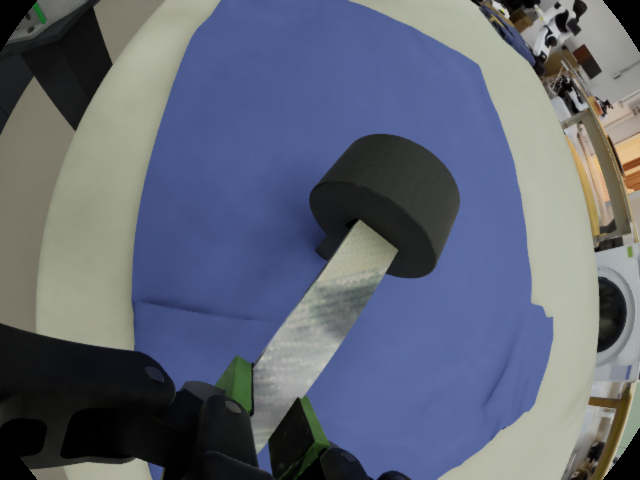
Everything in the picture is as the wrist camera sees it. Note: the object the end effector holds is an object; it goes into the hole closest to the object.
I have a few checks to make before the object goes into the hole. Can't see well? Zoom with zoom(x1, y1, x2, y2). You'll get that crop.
zoom(210, 180, 450, 420)
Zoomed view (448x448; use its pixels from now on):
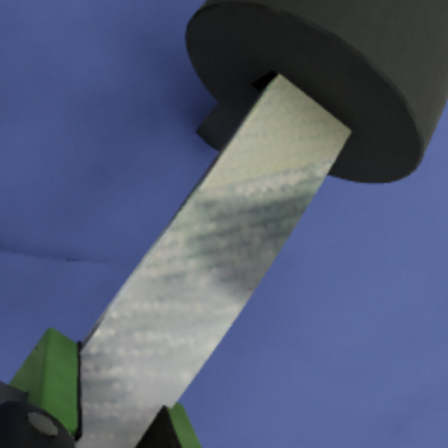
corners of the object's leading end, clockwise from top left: (262, 88), (279, 73), (352, 131), (329, 141)

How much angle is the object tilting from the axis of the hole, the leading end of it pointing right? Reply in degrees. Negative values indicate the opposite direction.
0.5
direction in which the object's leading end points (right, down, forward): [0.56, -0.76, 0.32]
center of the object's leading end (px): (306, 109)

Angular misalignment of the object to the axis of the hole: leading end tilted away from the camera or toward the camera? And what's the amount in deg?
0.6° toward
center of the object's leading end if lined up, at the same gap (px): (294, 108)
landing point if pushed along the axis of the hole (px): (307, 107)
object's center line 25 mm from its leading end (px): (251, 193)

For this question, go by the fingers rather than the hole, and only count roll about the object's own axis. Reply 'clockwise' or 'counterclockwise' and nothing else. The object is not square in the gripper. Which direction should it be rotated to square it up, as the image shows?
clockwise

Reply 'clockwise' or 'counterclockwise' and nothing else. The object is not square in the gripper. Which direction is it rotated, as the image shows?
counterclockwise

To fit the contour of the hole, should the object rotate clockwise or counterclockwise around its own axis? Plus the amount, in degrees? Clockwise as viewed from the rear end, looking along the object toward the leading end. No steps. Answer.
5.6° clockwise

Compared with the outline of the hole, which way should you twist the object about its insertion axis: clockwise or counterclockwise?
Twist it clockwise.

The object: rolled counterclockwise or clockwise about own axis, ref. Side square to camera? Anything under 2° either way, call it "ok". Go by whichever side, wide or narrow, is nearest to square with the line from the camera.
clockwise
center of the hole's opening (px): (295, 106)

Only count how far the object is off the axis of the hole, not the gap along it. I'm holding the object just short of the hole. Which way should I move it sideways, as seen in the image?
Left.

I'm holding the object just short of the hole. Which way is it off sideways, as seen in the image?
Right.
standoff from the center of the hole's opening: 0.0005 m

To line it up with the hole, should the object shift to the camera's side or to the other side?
the other side
